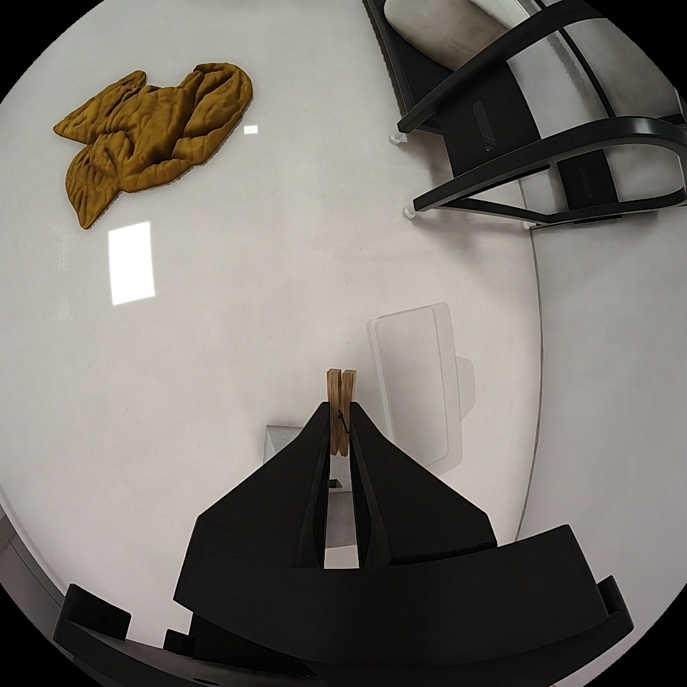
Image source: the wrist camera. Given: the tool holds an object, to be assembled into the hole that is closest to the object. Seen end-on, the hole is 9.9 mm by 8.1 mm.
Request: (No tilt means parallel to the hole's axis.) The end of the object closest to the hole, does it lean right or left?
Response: It leans right.
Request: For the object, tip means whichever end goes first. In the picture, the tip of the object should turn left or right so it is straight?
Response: left
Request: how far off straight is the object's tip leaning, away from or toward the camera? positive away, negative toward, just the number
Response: +7°
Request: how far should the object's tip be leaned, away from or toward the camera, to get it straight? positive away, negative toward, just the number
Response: -7°
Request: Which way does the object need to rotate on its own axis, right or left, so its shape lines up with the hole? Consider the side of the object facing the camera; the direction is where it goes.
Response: right
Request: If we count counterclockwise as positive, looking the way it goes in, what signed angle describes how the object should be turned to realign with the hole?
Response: 33°
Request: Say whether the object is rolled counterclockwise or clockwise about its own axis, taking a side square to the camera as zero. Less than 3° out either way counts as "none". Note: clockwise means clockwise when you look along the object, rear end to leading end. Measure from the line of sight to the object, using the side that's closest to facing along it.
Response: clockwise
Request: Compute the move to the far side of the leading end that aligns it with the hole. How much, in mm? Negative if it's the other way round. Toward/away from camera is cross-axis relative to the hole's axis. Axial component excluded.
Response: +1.6
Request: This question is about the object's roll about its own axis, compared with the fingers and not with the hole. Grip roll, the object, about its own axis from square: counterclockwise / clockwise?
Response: clockwise
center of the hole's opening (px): [330, 483]
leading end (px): [340, 452]
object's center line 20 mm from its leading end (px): [341, 410]
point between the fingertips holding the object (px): [339, 413]
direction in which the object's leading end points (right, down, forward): [-0.02, 0.99, 0.14]
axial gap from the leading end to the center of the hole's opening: 17.4 mm
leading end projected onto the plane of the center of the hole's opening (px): [334, 486]
